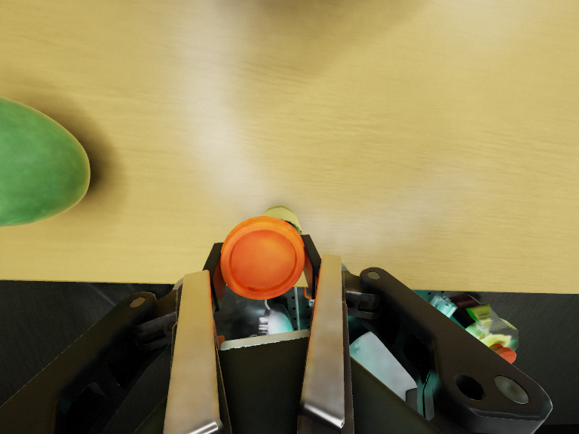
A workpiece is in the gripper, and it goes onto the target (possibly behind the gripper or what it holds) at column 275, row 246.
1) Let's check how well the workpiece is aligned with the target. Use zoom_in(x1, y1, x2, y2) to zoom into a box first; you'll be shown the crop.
zoom_in(170, 180, 320, 330)
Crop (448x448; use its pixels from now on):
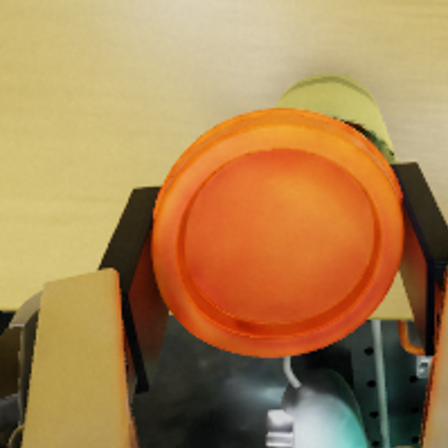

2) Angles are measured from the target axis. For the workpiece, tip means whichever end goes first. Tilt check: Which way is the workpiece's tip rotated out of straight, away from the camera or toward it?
The tip is rotated 6° away from the camera.

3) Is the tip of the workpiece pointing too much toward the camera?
No

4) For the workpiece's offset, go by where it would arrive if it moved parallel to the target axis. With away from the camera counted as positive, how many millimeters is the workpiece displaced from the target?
-6.1 mm

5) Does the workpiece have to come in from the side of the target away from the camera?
No

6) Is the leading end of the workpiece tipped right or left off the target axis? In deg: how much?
left, 1°

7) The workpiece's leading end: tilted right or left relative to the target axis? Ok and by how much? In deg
left, 1°
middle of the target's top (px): (315,198)
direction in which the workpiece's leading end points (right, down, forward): [-0.10, -0.26, 0.96]
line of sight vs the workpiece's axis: 27°
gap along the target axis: 23.9 mm
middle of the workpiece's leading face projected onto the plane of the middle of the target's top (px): (284,175)
